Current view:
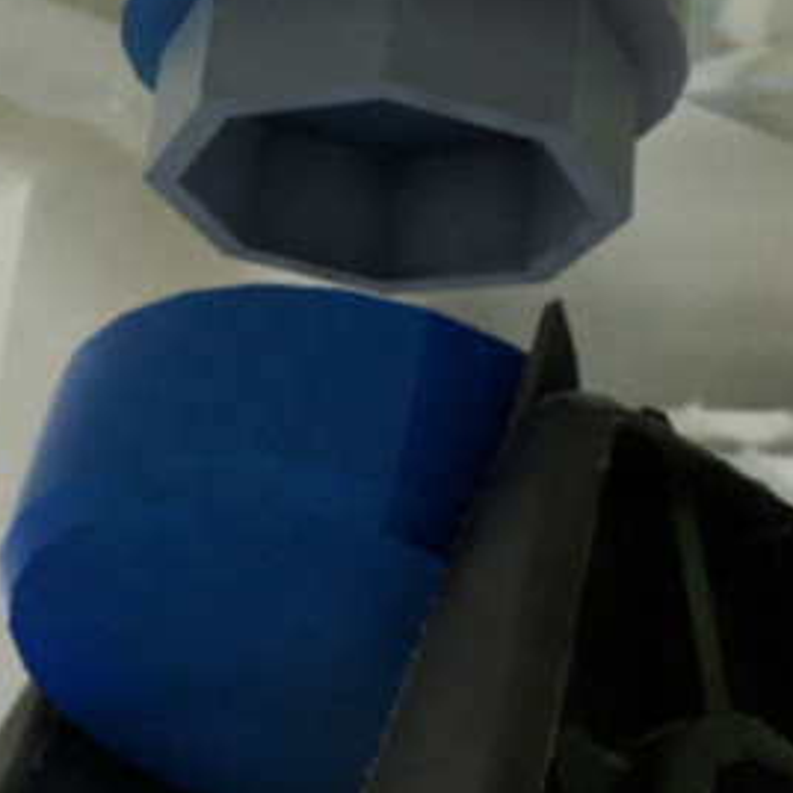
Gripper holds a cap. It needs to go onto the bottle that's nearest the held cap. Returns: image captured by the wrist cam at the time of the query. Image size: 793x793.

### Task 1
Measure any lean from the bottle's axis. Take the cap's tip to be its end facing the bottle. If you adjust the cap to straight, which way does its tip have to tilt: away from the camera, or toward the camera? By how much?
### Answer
Toward the camera, 16.1 degrees
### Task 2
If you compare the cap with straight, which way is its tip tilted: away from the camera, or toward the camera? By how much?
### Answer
Away from the camera, 16.1 degrees
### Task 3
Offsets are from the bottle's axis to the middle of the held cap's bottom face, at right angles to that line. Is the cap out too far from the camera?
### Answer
Yes
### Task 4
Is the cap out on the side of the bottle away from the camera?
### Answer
Yes
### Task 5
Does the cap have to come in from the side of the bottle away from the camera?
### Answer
Yes
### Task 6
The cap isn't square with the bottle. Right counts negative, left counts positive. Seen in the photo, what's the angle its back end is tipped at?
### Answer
6.3°
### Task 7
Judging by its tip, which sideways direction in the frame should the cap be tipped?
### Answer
Left
